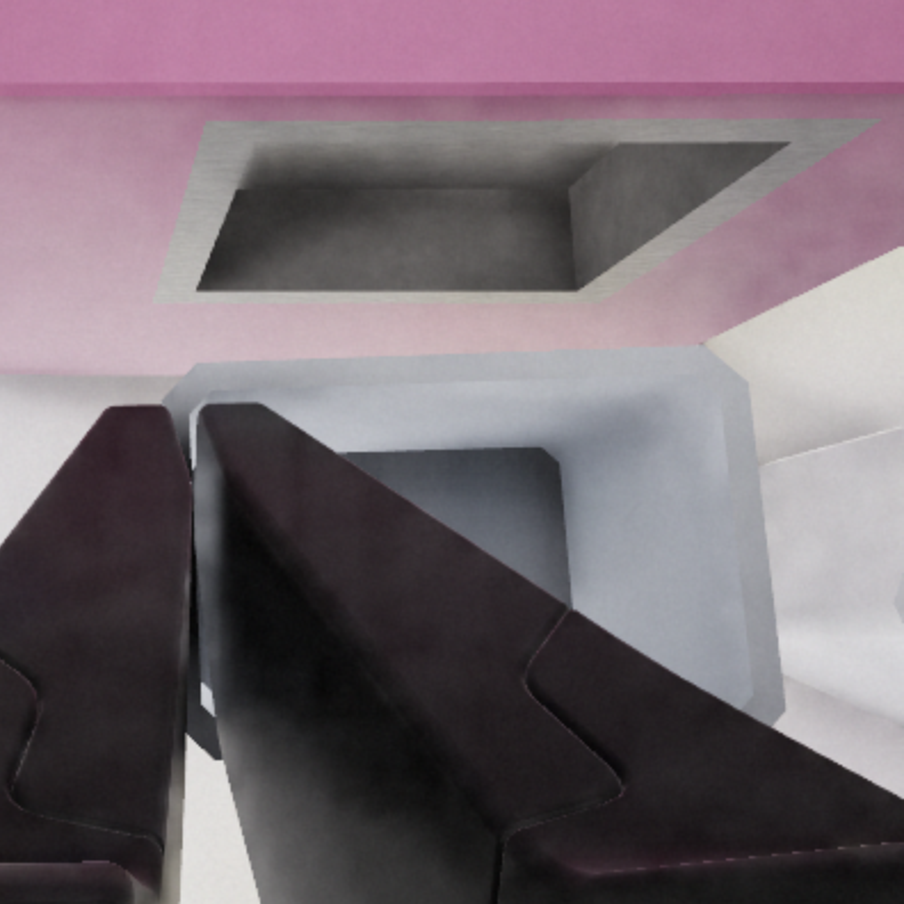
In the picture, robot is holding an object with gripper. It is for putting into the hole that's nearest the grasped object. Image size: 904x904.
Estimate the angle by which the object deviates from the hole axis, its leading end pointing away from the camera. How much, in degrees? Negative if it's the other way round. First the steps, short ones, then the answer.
If it were straight, the object would be seen about 82° from end-on
It's seen about 83° from end-on
Its tail end leans 83 - 82 = 1° away from the camera, so its leading end points towards the camera
=> -1

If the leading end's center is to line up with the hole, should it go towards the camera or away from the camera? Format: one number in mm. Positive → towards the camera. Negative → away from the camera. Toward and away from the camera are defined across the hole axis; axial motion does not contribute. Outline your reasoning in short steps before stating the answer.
Leading end at x=400, y=401, hole at x=442, y=229
Gap along the axis ≈ 15.6 mm
Pushed straight in, it lands at x=390, y=205
Its miss has a component of 27.3 px towards the camera
Scale that way ≈ 3.09 px/mm
Offset = 27.3 / 3.09 = 8.8 mm
=> -8.8

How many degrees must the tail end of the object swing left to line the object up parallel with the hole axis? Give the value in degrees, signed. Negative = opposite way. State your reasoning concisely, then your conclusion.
Leading end at x=400, y=401
10 mm back along its center line: x=409, y=532
If it were straight, that would be at x=407, y=532
The difference has a component of 2.3 px right
At about 13.55 px/mm, that's 2.3 / 13.55 = 0.2 mm
Its tail end leans asin(0.2 / 10) = 1° that way, so its leading end points left
=> +1

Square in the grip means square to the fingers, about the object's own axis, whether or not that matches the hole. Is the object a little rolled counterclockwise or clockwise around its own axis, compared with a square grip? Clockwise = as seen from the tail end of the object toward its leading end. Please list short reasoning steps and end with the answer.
Across its leading end, its midline runs from x=175, y=408 to x=630, y=393
Square in the fingers, that would run from x=176, y=405 to x=623, y=396
So it's rolled about 5° counterclockwise
=> counterclockwise

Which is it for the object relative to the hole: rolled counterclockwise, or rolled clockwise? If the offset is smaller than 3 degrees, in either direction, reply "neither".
counterclockwise
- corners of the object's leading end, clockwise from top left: x=173, y=363, x=729, y=344, x=561, y=427, x=177, y=439
